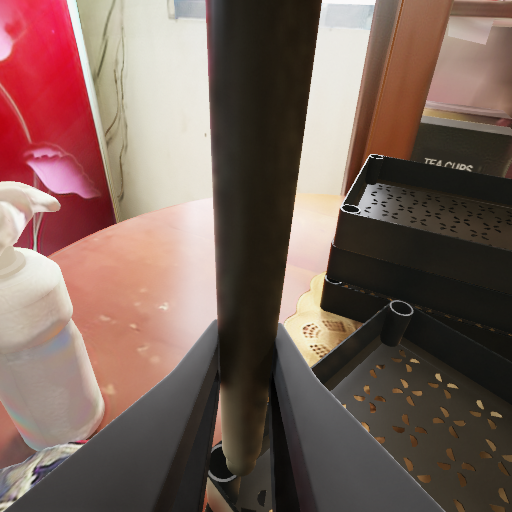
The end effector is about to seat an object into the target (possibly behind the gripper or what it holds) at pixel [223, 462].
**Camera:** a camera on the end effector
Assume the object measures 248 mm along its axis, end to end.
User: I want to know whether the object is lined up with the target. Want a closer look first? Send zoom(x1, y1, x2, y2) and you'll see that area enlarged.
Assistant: zoom(180, 370, 320, 510)
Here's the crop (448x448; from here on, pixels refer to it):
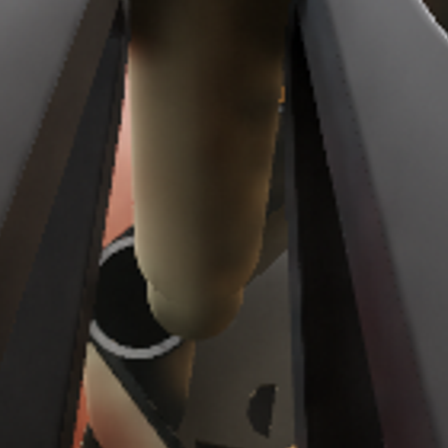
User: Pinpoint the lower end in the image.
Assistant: (195, 288)
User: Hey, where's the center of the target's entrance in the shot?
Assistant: (140, 294)
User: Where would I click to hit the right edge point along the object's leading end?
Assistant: (243, 289)
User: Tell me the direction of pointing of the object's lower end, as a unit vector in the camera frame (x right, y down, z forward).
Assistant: [-0.05, 0.77, 0.64]
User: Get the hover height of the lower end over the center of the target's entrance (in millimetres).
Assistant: 6 mm
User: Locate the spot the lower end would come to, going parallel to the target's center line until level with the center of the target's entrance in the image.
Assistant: (194, 309)
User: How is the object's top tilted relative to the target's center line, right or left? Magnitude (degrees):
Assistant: Left, 1.0 deg
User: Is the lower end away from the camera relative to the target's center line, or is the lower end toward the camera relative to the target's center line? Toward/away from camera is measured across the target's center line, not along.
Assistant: Toward
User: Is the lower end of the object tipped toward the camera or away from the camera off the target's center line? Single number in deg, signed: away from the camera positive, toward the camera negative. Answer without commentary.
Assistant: 6.2
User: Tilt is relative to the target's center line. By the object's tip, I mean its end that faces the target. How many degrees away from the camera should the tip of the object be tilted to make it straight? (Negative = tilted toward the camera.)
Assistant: -6.2°
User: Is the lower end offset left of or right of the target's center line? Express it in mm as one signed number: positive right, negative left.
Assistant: 8
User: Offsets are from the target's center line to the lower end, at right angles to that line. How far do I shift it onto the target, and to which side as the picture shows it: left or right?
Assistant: 8 mm to the left
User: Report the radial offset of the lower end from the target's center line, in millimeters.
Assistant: 8 mm
